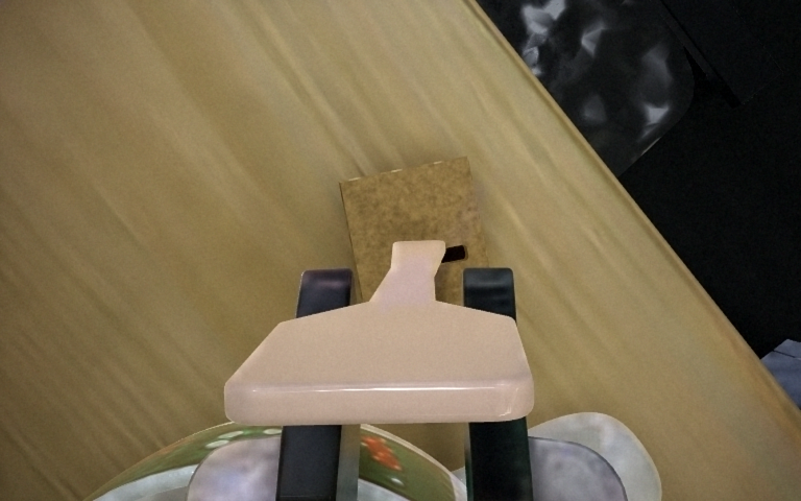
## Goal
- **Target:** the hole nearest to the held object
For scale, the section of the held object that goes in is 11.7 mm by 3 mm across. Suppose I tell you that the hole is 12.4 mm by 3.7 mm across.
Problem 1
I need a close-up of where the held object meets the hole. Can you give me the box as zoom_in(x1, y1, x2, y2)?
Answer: zoom_in(350, 180, 500, 330)
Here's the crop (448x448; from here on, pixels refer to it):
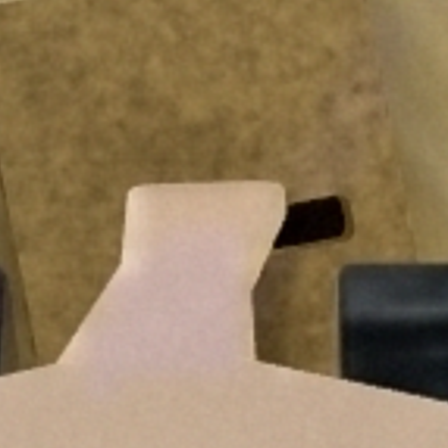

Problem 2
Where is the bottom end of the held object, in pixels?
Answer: (207, 201)

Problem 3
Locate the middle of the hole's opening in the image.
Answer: (273, 231)

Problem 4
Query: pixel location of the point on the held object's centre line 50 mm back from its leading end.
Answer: (190, 264)

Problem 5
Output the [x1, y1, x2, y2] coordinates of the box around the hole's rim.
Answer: [193, 194, 353, 267]

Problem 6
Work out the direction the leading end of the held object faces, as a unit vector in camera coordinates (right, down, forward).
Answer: [0.04, -0.08, 1.00]

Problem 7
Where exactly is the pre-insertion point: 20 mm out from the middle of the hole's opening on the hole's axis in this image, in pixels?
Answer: (278, 235)

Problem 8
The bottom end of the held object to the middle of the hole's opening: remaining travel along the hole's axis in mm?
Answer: Can't tell exactly when looking along the axis: about 0 to 19 mm. A look from the side would settle it.

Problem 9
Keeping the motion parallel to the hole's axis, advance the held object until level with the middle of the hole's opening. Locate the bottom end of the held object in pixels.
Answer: (207, 201)

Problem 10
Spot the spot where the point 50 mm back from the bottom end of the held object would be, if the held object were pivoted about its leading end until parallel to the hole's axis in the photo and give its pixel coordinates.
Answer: (200, 205)

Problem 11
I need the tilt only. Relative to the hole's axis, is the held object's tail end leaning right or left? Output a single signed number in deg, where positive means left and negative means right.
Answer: 1

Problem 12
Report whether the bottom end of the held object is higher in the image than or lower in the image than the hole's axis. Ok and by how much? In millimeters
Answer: higher, 2.3 mm

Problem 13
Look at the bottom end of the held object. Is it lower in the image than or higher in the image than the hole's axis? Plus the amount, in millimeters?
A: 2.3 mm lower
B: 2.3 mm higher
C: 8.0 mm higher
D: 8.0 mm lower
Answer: B

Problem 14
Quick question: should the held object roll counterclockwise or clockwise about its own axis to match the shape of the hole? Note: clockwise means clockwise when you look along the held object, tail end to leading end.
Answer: counterclockwise

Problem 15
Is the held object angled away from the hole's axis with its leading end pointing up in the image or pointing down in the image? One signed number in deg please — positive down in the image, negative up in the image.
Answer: -4

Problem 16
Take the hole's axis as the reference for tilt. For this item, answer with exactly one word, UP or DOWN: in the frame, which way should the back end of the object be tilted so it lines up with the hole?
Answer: UP
